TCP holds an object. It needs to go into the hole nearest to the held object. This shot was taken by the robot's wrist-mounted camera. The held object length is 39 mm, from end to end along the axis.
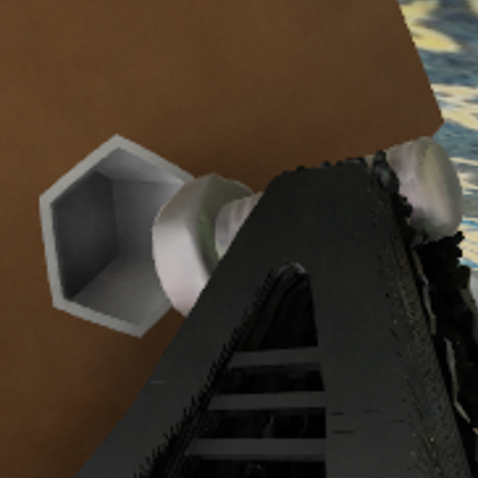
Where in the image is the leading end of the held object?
(198, 259)
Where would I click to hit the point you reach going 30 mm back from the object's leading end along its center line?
(383, 203)
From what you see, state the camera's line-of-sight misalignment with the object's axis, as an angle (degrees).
51 deg
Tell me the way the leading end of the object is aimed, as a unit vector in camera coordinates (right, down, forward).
[-0.84, 0.24, 0.50]
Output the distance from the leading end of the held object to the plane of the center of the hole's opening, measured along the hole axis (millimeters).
16.8 mm
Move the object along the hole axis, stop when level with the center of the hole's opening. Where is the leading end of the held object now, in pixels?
(132, 248)
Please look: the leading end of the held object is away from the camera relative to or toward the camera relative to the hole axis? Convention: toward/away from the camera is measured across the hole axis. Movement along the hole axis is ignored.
away
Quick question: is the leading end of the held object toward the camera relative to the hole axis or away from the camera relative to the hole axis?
away
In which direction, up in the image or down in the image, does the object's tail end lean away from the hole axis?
up
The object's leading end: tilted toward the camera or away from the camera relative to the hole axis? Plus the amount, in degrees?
toward, 11 deg
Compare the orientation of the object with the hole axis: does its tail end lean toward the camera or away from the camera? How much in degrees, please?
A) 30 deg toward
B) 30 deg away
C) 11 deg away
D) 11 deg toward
C
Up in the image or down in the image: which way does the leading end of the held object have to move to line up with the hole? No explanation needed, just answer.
up
